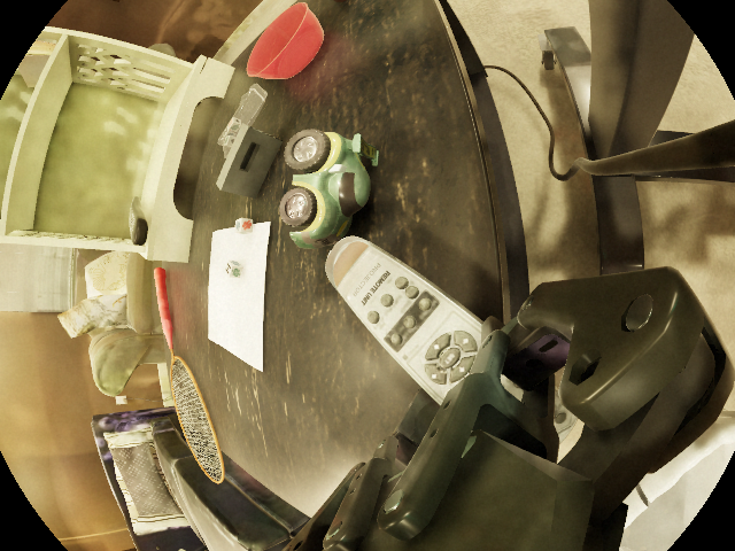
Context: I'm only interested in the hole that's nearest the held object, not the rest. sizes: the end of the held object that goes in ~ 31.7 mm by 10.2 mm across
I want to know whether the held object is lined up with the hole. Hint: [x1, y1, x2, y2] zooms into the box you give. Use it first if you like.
[180, 70, 560, 450]
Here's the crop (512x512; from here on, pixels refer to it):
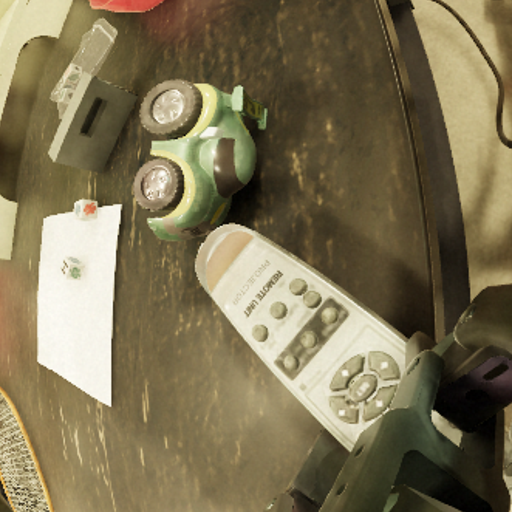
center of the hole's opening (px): (93, 117)
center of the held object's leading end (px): (209, 242)
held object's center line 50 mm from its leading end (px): (289, 313)
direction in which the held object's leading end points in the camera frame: [-0.70, -0.61, 0.37]
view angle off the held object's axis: 60°
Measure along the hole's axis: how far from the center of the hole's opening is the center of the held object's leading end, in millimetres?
Unclear at this size: probably 171 to 204 mm. A closer look would settle it.
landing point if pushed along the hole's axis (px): (80, 124)
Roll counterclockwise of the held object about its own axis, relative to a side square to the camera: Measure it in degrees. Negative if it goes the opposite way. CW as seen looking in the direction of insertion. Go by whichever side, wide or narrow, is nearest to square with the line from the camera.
13
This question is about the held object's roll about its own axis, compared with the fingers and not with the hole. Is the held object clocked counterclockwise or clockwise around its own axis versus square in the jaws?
clockwise
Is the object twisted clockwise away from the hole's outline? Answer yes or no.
Yes
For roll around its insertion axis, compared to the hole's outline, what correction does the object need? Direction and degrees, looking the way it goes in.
Counterclockwise 7°
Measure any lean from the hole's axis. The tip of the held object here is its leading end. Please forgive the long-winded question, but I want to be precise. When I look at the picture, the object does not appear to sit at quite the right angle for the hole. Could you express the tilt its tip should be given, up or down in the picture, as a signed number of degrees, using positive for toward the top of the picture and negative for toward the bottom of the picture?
-7°
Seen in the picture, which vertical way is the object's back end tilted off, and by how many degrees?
Down, 7°
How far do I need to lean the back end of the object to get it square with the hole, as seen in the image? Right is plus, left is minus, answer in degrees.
-4°
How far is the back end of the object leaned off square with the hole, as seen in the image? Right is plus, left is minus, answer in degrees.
4°
